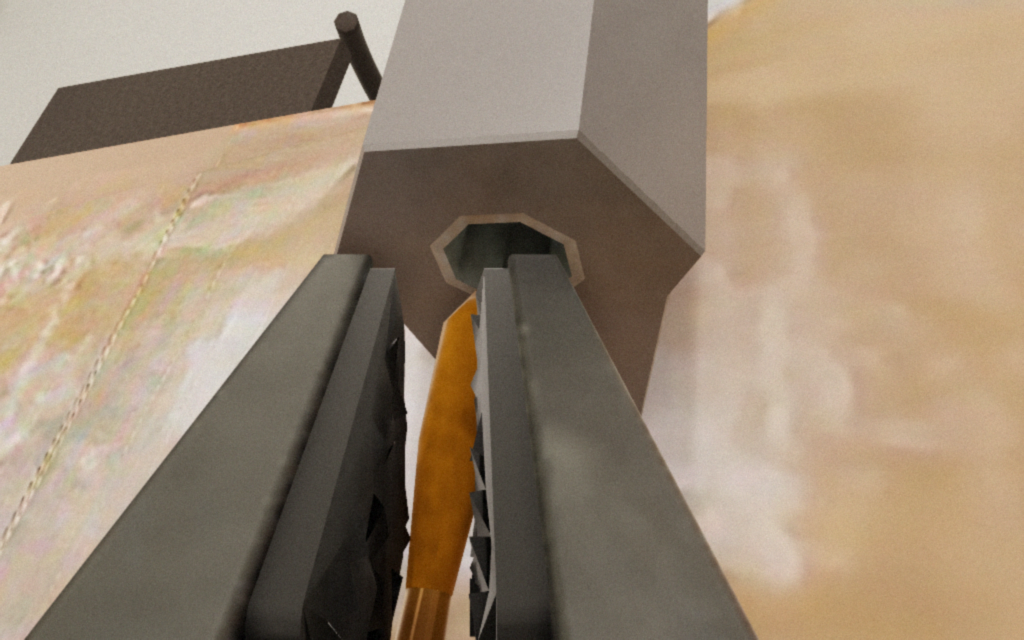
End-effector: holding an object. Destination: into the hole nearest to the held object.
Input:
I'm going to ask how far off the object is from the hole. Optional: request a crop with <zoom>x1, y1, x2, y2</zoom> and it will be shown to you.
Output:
<zoom>300, 190, 720, 610</zoom>
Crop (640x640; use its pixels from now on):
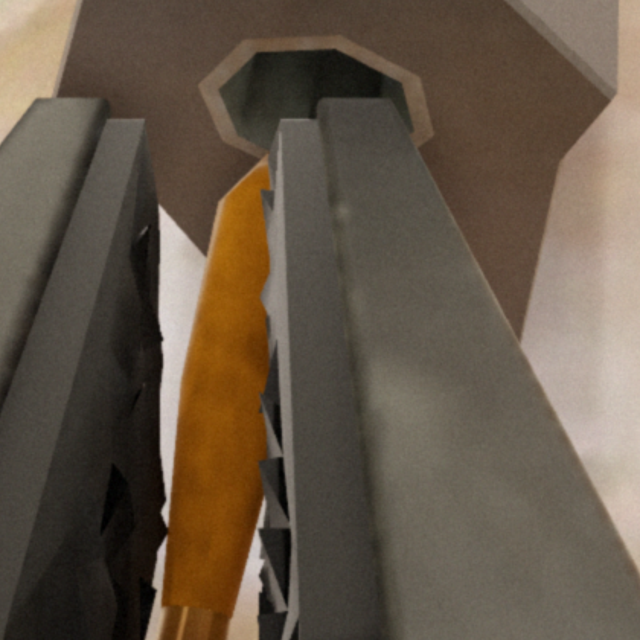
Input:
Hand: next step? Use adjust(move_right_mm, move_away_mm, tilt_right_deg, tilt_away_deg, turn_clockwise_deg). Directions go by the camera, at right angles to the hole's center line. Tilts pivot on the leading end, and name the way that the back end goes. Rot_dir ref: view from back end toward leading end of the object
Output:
adjust(2.1, -3.6, 0, -7, 0)
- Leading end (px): [278, 142]
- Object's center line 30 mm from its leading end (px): [196, 613]
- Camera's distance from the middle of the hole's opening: 8.8 cm
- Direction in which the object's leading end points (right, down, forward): [0.14, -0.89, 0.44]
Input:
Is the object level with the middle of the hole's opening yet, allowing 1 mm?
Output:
Yes
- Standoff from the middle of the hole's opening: 0.4 mm
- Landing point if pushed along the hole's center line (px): [279, 137]
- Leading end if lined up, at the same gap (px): [315, 115]
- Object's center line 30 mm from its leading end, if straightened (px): [198, 596]
